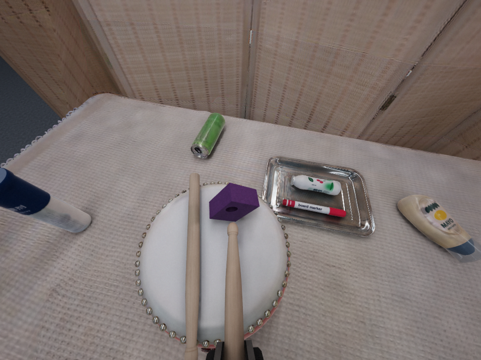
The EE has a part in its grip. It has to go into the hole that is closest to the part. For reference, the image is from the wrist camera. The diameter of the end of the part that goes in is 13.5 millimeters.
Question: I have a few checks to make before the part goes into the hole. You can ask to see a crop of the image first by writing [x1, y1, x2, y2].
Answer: [170, 190, 270, 290]
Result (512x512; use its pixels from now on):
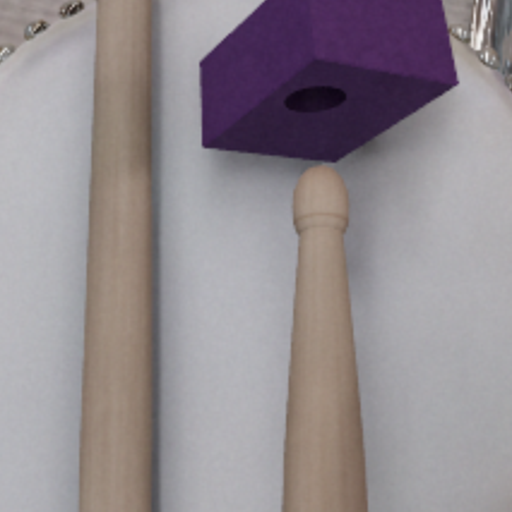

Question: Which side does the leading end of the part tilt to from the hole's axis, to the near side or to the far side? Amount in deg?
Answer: Far side, 4°

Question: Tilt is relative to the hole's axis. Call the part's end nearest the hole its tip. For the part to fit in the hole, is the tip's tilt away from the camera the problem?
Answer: Yes

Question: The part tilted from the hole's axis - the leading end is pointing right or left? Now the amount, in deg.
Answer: Right, 5°

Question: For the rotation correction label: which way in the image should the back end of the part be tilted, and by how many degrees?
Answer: Right, 5°

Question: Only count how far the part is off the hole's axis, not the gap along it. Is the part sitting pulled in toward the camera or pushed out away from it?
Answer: Pushed out away from the camera, 2.5 mm.

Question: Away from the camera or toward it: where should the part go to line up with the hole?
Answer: Toward it

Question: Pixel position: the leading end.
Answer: (320, 167)

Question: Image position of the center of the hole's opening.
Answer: (315, 99)

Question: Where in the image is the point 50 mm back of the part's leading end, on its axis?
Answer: (323, 393)

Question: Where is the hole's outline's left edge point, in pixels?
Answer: (284, 103)

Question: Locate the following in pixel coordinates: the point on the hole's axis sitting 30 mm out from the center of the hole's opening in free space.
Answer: (327, 218)

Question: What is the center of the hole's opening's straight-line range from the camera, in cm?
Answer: 22.3 cm

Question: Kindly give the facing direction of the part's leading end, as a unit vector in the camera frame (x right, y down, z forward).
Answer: [-0.04, -0.79, 0.61]

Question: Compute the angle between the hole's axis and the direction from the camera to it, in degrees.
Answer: 67°

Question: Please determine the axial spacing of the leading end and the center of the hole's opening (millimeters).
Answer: 16.7 mm

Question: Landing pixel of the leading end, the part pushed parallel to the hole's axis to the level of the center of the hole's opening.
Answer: (313, 103)

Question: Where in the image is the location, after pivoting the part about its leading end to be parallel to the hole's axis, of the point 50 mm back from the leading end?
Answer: (344, 394)
